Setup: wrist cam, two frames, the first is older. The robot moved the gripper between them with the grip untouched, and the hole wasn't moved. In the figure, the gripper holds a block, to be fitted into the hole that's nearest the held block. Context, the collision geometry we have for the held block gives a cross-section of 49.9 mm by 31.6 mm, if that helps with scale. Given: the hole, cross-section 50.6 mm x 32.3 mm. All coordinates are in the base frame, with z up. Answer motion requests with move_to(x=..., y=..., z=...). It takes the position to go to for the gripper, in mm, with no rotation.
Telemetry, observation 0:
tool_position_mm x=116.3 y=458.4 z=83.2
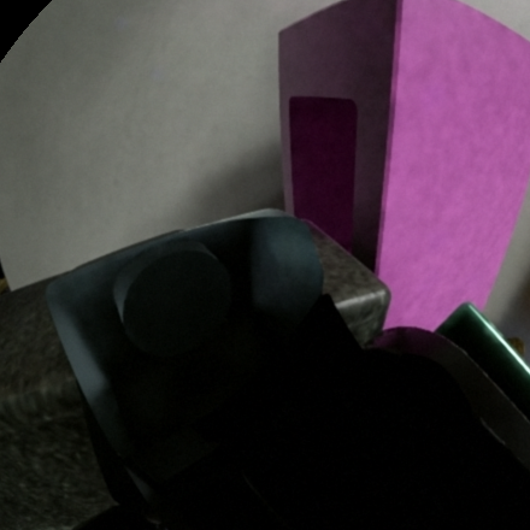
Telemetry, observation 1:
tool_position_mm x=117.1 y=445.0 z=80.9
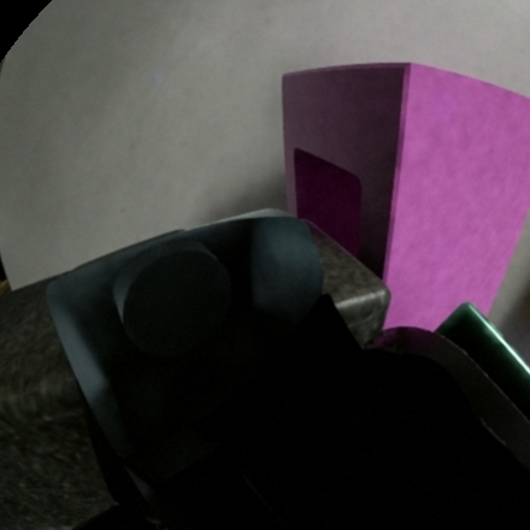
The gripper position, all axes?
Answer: x=117.1 y=445.0 z=80.9
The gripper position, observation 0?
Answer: x=116.3 y=458.4 z=83.2
